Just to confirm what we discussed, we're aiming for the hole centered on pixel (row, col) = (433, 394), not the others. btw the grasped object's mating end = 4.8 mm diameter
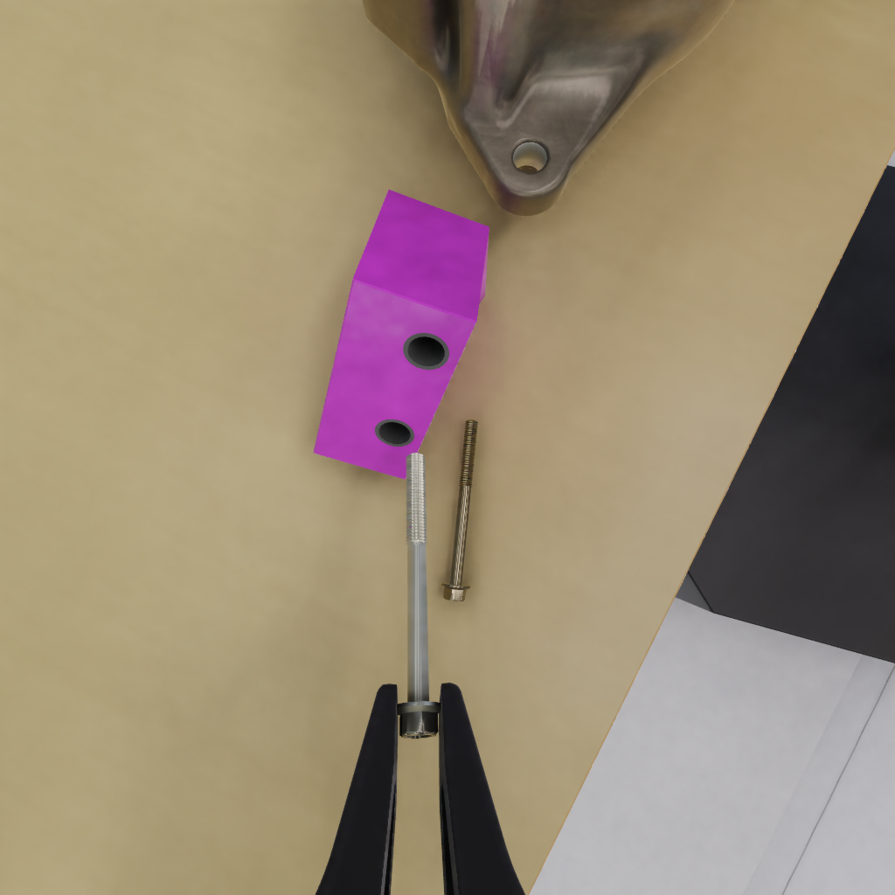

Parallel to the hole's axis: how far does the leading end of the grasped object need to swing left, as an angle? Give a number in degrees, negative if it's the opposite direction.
-10
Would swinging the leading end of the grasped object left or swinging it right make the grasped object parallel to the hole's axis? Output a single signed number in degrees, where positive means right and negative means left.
10
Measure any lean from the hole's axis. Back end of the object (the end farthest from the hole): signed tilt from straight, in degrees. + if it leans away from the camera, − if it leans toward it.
6°
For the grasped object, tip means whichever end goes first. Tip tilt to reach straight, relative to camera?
6° away from the camera.
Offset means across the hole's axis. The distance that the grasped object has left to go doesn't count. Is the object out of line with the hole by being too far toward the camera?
Yes
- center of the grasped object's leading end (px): [415, 455]
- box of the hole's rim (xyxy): [378, 422, 410, 444]
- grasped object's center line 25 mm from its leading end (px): [416, 547]
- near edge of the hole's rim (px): [396, 422]
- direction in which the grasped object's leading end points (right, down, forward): [-0.04, -0.83, 0.55]
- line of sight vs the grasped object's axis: 57°
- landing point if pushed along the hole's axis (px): [425, 407]
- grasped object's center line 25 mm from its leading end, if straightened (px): [398, 540]
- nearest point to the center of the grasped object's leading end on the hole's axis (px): [383, 481]
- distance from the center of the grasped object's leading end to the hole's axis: 15 mm
